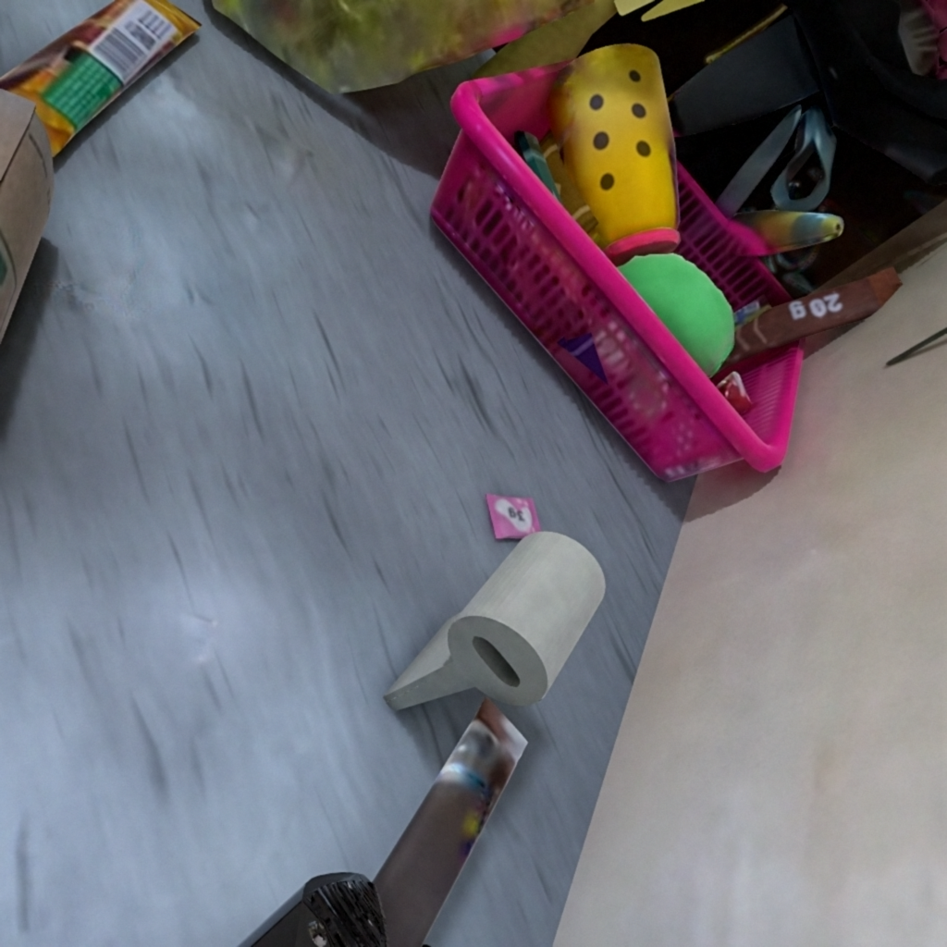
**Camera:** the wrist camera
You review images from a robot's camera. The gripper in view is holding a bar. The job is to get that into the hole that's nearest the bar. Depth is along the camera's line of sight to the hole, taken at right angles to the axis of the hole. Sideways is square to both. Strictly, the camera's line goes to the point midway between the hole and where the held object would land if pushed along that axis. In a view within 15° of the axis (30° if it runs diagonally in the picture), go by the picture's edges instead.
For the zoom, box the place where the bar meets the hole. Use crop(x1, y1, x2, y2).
crop(230, 567, 610, 947)
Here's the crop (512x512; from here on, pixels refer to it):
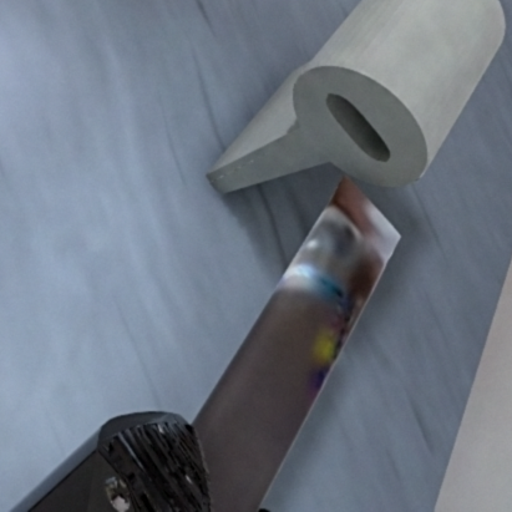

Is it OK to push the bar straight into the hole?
Not yet. Tilt the bar's rear end 2° to the left, pivoting on its leading end. Shift the bar 13.9 mm to the left and 18.3 mm nearer to the camera. Then guide it straight in.
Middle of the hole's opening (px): (357,127)
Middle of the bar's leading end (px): (373,205)
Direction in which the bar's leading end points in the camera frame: [0.47, -0.48, 0.74]
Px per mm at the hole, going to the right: 4.1
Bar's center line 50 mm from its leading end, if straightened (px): (266,375)
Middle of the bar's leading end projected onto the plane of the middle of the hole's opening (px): (378,196)
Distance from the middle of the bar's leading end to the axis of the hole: 23.0 mm
